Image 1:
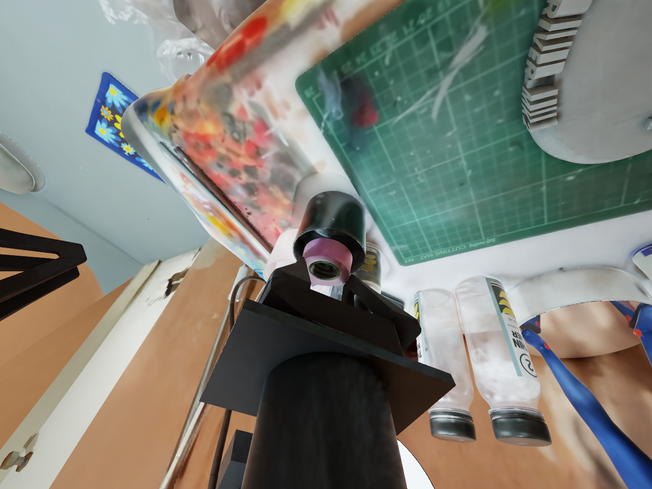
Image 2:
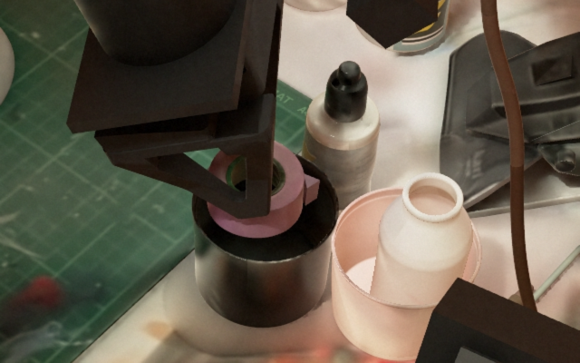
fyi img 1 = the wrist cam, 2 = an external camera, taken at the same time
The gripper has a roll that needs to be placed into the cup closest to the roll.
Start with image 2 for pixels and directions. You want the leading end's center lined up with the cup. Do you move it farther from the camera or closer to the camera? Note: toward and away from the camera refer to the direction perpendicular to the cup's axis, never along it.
Farther
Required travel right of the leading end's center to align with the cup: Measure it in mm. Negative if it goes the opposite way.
5
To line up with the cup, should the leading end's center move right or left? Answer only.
Right
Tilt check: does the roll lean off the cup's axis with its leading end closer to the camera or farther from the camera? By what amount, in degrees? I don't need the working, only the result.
Farther, 1.3 degrees
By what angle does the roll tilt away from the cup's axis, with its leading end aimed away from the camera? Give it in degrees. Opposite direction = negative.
1.3
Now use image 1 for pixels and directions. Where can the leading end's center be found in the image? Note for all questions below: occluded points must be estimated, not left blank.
(327, 254)
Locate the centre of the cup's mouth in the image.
(328, 254)
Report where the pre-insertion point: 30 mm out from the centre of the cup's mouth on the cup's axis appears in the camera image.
(323, 283)
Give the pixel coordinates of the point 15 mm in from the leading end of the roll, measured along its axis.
(324, 268)
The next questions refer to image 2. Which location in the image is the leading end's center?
(254, 200)
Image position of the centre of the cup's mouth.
(265, 203)
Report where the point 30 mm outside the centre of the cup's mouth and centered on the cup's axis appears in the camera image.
(268, 159)
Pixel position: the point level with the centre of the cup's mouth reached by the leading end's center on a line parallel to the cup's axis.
(254, 206)
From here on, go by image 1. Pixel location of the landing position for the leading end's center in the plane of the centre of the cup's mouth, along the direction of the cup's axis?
(328, 251)
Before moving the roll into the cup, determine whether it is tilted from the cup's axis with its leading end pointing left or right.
Right
